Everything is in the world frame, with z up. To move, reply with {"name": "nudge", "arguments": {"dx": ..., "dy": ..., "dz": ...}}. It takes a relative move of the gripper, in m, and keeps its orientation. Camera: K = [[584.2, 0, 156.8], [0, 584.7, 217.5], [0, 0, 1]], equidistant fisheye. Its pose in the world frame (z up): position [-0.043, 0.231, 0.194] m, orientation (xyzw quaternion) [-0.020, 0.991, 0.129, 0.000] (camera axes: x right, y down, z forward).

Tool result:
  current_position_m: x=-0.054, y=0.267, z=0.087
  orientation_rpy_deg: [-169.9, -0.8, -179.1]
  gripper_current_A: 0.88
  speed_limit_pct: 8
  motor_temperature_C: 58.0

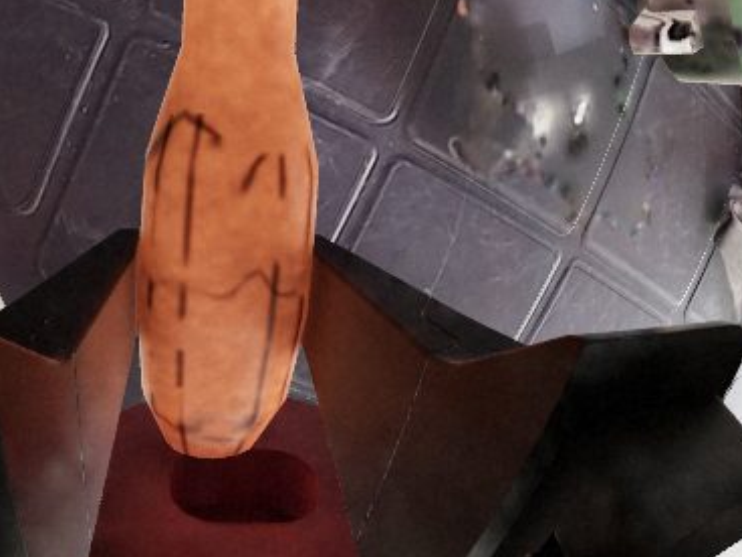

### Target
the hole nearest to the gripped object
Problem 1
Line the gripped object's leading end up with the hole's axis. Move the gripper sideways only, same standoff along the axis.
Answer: {"name": "nudge", "arguments": {"dx": -0.007, "dy": 0.000, "dz": 0.010}}

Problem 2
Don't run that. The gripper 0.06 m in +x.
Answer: {"name": "nudge", "arguments": {"dx": 0.060, "dy": 0.000, "dz": 0.000}}
